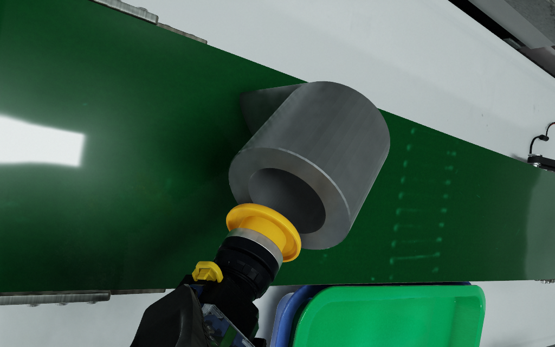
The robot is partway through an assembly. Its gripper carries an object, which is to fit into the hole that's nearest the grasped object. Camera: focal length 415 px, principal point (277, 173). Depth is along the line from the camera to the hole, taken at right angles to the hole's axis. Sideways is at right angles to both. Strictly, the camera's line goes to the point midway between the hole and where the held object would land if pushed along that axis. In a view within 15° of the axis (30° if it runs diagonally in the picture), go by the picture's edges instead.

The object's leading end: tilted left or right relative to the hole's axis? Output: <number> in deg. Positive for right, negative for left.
-5
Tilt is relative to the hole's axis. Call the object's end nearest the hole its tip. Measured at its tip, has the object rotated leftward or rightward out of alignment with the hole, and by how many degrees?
Leftward, 5°
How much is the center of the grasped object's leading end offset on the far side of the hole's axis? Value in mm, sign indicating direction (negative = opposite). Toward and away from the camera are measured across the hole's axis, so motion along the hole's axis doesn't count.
+18.5
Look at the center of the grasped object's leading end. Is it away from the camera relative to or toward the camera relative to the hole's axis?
away
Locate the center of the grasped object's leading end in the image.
(266, 227)
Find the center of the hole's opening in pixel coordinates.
(285, 202)
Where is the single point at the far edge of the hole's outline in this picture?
(271, 222)
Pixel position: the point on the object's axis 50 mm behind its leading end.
(215, 321)
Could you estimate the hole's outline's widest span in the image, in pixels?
87 px
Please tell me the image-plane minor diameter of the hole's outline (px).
52 px
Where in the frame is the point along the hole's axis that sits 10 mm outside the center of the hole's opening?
(275, 217)
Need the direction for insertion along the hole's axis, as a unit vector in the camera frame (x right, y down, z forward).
[0.47, -0.62, 0.63]
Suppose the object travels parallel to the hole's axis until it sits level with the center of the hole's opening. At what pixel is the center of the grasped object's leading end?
(271, 220)
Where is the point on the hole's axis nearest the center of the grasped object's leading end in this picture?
(280, 209)
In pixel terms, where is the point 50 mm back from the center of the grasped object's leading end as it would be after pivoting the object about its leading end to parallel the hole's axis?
(205, 314)
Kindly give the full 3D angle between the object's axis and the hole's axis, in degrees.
5 deg
